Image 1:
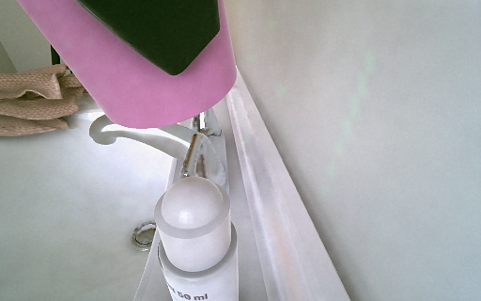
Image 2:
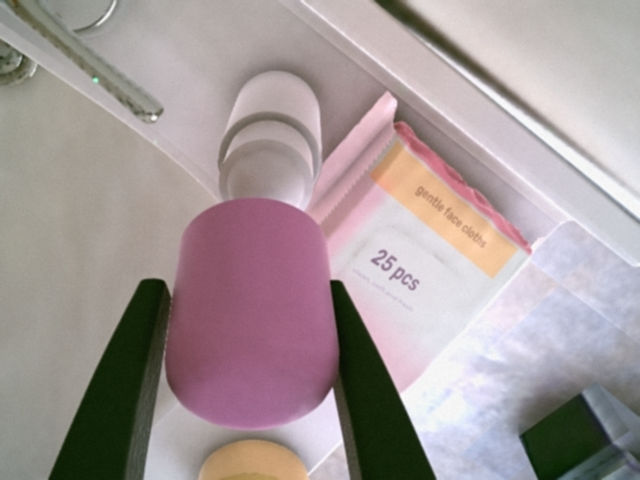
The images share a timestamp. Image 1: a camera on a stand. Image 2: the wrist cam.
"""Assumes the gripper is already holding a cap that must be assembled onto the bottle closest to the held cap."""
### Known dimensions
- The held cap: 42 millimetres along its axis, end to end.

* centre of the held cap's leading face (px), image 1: (172,84)
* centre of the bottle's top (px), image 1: (189,184)
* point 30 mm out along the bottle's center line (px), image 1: (177,111)
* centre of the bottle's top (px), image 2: (264,198)
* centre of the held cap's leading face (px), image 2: (254,255)
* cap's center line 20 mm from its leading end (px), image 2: (253,316)
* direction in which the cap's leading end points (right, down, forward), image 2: [-0.07, -0.67, 0.74]
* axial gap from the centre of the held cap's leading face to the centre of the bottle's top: 3.80 cm
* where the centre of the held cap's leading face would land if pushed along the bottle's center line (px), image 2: (263,198)
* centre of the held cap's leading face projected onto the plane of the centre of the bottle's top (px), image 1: (189,184)
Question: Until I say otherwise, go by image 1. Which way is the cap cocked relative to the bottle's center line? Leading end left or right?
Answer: right
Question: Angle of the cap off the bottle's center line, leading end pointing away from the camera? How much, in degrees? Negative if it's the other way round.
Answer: 10.2
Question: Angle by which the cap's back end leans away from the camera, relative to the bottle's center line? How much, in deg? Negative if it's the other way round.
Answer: -10.2
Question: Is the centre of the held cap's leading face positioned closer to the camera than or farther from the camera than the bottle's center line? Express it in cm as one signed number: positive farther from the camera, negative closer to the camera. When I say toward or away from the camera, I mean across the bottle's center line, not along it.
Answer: 0.02
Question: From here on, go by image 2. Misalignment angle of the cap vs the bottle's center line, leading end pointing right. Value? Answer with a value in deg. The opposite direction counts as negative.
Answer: -5.7
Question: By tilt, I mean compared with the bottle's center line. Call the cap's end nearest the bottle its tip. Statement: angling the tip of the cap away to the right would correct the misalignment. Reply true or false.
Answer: true
